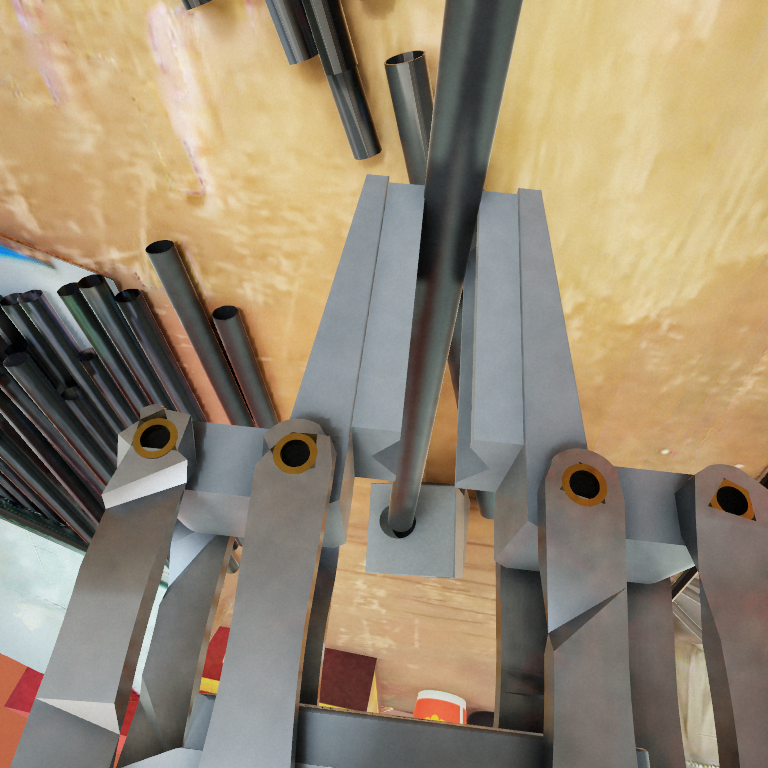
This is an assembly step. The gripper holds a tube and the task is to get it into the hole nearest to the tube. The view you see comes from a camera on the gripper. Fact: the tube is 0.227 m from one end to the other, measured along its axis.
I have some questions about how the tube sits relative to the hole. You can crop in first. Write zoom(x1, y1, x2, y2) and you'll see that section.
zoom(350, 460, 450, 560)
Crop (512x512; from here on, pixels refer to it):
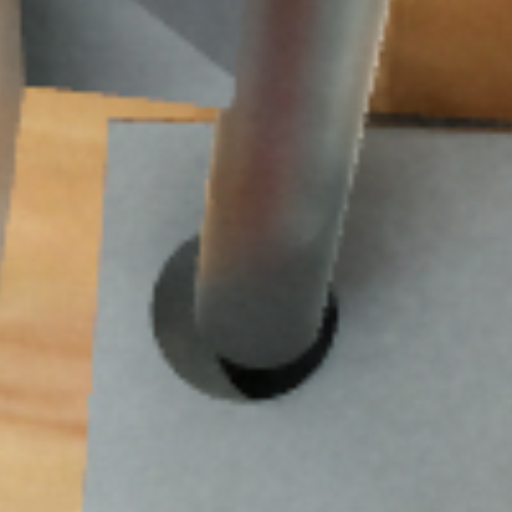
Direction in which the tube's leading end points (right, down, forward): [-0.03, 0.58, 0.81]
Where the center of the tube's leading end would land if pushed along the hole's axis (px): (262, 315)
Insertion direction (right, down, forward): [0.22, 0.31, 0.93]

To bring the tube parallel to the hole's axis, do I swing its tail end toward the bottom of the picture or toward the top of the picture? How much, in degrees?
Down, 17 deg

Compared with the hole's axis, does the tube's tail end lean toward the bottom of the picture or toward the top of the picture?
Up
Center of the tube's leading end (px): (257, 313)

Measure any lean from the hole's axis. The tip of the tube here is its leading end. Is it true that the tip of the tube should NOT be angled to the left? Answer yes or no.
yes

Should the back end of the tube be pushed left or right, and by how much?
Left, 14°
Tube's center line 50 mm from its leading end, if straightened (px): (125, 262)
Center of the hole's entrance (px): (243, 311)
